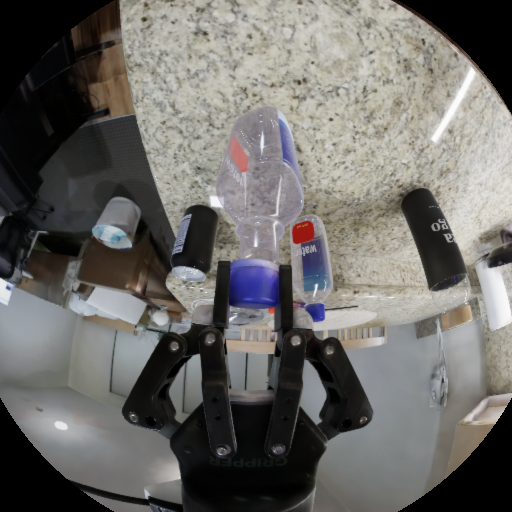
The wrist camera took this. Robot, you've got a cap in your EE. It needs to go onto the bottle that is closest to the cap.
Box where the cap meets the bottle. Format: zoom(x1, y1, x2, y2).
zoom(190, 210, 300, 320)
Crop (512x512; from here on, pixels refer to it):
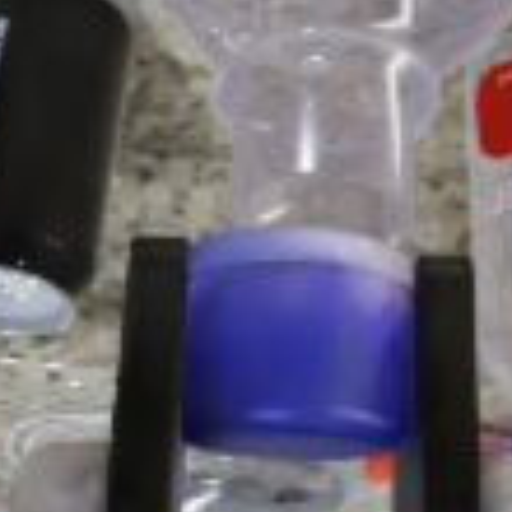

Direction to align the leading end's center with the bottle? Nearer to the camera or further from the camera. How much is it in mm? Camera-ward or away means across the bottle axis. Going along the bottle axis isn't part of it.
nearer, 1 mm

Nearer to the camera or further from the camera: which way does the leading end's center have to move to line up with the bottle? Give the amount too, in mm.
nearer, 1 mm

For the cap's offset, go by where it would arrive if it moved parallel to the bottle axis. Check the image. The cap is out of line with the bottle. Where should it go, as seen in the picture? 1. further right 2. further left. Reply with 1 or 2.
1

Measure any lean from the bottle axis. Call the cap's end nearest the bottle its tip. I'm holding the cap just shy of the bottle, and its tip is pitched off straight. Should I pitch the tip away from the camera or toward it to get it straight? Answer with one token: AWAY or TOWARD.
AWAY

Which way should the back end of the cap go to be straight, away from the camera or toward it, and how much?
Toward the camera, 6 degrees.

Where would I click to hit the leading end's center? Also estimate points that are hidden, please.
[296, 269]

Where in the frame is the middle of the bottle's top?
[320, 218]

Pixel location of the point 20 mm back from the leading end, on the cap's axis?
[290, 421]

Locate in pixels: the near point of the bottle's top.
[324, 168]

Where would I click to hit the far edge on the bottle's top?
[318, 260]

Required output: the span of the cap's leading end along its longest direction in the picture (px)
236 px

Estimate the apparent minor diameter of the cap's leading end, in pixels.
78 px

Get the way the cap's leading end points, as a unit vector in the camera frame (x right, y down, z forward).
[0.03, -0.92, 0.38]

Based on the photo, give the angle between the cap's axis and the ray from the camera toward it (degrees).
71 degrees

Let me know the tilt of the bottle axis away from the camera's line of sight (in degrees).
62 degrees

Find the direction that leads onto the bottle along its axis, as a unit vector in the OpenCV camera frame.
[0.04, -0.88, 0.48]

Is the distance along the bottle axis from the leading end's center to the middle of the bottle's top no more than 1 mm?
no

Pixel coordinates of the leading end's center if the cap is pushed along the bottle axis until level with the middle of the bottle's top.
[298, 220]

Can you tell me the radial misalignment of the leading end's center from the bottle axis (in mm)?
3 mm
